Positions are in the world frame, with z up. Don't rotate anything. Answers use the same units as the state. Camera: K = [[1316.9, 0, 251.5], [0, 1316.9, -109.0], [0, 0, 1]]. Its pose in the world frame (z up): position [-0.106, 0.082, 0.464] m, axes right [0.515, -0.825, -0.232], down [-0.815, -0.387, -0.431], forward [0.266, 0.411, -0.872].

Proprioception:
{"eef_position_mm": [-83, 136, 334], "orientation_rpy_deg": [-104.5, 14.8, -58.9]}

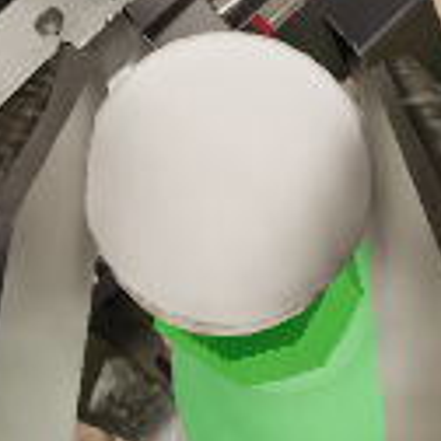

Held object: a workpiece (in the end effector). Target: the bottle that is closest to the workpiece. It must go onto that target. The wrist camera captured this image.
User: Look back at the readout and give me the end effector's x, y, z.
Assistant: [-83, 136, 334]
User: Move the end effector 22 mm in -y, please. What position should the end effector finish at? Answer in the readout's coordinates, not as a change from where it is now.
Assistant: [-83, 114, 334]
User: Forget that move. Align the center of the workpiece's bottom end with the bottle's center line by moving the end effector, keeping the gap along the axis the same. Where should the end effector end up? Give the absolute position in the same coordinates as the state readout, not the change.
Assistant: [-88, 133, 334]
